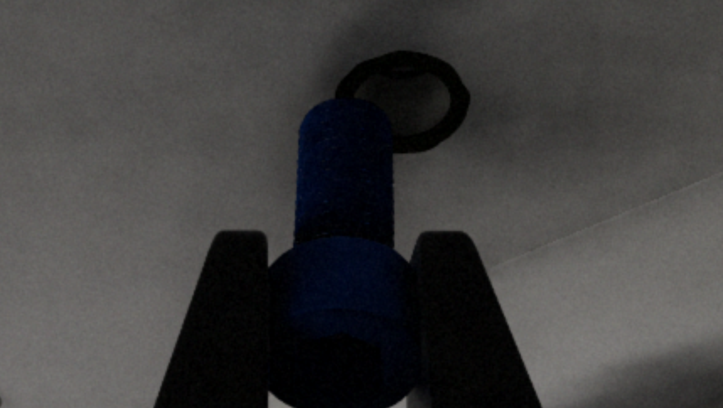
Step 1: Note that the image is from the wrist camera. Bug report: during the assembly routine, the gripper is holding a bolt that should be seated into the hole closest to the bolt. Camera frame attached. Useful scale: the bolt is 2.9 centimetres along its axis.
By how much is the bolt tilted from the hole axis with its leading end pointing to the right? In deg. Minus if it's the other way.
0

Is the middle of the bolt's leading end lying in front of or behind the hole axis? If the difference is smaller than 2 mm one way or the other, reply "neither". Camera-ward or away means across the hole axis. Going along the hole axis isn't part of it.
neither
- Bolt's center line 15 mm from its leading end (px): [343, 244]

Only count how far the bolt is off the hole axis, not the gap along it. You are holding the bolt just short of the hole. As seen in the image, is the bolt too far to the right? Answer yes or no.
No

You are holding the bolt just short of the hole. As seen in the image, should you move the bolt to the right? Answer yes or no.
Yes
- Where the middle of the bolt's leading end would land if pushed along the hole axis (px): [347, 94]
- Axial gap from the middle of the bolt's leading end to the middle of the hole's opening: 4.5 mm
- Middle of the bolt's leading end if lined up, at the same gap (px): [402, 137]

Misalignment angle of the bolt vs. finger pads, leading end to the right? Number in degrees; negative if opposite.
4

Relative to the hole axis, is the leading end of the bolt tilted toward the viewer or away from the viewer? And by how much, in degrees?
Away, 4°

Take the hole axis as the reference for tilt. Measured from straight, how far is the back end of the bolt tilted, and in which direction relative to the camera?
4°, toward the camera
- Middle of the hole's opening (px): [401, 104]
